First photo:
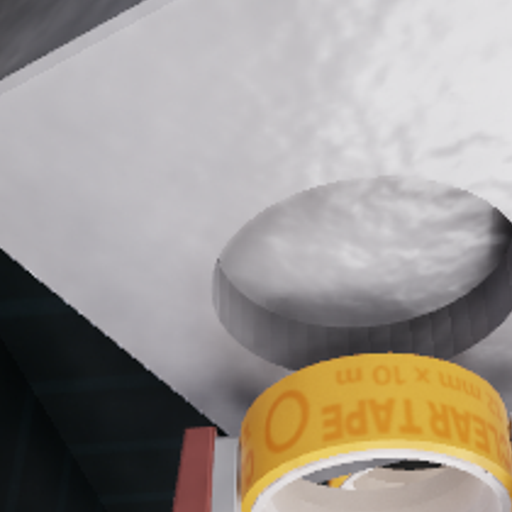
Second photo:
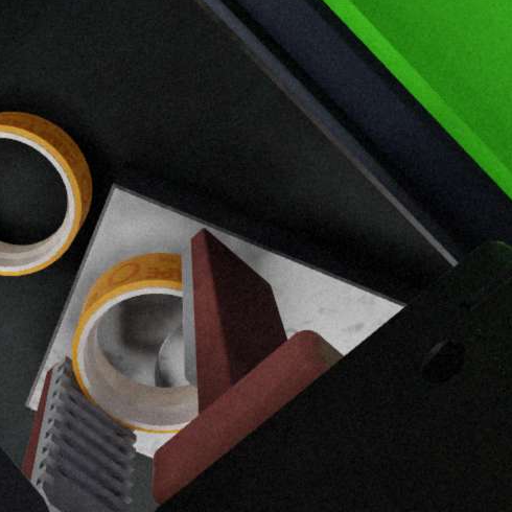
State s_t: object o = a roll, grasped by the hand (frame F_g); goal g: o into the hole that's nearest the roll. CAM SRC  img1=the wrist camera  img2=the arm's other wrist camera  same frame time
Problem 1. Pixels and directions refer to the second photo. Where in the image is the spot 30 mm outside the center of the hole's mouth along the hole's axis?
(228, 462)
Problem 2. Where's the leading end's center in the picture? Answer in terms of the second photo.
(163, 326)
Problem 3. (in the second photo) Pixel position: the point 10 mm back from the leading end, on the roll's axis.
(160, 351)
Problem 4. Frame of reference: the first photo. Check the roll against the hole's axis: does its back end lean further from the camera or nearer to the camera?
nearer
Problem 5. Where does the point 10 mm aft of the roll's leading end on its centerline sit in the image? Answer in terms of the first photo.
(377, 497)
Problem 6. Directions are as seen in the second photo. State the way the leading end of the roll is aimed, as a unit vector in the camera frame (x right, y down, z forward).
[0.05, -0.35, 0.94]
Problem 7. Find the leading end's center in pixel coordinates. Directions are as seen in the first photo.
(372, 431)
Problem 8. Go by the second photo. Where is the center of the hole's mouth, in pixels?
(235, 380)
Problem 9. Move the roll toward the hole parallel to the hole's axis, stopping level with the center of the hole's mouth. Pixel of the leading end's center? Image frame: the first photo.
(369, 392)
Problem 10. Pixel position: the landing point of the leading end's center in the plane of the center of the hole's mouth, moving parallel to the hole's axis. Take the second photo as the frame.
(167, 313)
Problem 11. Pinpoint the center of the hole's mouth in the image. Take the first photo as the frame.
(367, 291)
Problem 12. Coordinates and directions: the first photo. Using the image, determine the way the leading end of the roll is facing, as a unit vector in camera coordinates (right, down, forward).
[0.00, -0.84, 0.54]
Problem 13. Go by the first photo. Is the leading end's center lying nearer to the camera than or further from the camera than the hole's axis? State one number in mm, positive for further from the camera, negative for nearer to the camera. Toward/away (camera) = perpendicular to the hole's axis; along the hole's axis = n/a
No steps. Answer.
21
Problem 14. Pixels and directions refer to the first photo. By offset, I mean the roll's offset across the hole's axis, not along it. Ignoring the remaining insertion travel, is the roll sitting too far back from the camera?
Yes.
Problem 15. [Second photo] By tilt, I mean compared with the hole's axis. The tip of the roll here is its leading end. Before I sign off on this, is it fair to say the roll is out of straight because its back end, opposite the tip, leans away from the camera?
Yes
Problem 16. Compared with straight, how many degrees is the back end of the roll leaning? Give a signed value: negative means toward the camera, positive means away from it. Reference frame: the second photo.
+2°
